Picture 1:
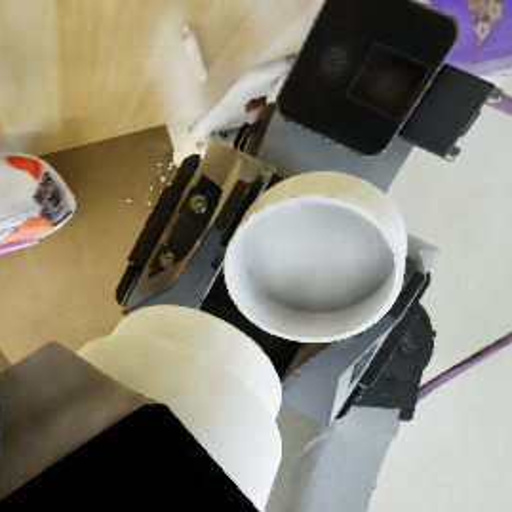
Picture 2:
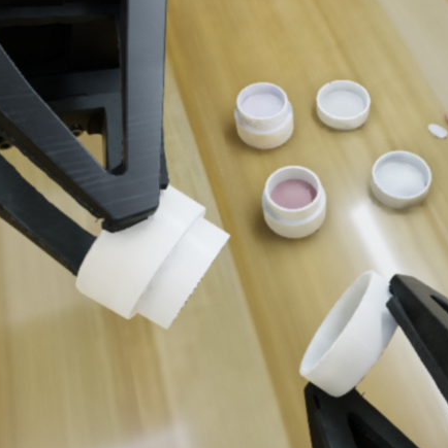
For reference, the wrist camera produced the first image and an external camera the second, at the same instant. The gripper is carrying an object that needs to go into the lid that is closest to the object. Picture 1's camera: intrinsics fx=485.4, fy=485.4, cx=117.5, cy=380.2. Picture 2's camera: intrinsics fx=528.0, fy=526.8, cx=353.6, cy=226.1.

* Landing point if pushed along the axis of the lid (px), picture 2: x=309, y=356
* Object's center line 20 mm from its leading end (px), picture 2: x=131, y=240
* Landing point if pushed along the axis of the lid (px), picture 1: x=246, y=262
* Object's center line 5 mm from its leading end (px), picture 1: x=178, y=399
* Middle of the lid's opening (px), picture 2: x=335, y=320
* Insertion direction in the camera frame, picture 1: [0.42, -0.67, 0.61]
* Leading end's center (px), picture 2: x=199, y=281

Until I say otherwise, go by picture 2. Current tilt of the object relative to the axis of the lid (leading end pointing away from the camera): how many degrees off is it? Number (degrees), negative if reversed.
3

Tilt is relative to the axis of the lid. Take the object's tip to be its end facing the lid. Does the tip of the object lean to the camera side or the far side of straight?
It leans to the far side, by 3°.
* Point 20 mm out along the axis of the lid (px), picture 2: x=275, y=278

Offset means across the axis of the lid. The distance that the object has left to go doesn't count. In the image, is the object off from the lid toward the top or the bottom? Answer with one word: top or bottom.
bottom

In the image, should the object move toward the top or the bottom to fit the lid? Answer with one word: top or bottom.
top

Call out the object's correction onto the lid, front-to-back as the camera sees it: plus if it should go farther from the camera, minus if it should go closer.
-2.4 mm

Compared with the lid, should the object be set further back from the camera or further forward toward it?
Further forward
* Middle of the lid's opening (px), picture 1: x=306, y=277
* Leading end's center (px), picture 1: x=190, y=376

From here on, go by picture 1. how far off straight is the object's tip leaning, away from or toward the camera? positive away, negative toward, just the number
-4°

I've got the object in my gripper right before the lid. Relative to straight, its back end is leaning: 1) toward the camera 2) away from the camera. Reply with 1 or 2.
2
